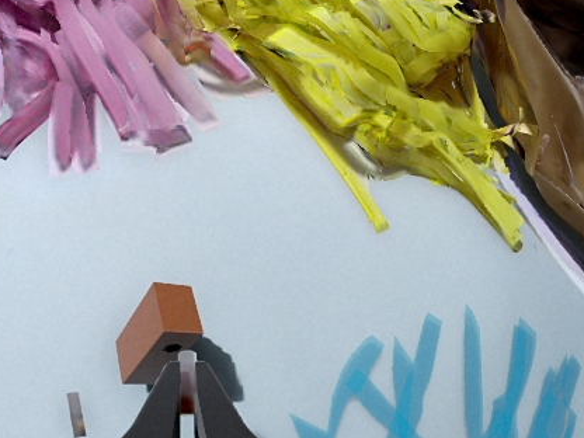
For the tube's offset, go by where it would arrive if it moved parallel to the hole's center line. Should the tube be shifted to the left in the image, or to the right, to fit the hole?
It should be shifted to the left.

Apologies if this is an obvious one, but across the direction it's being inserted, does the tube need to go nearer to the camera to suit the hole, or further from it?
further

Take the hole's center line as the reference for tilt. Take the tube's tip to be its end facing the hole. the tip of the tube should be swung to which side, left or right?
left

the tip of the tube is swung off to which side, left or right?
right
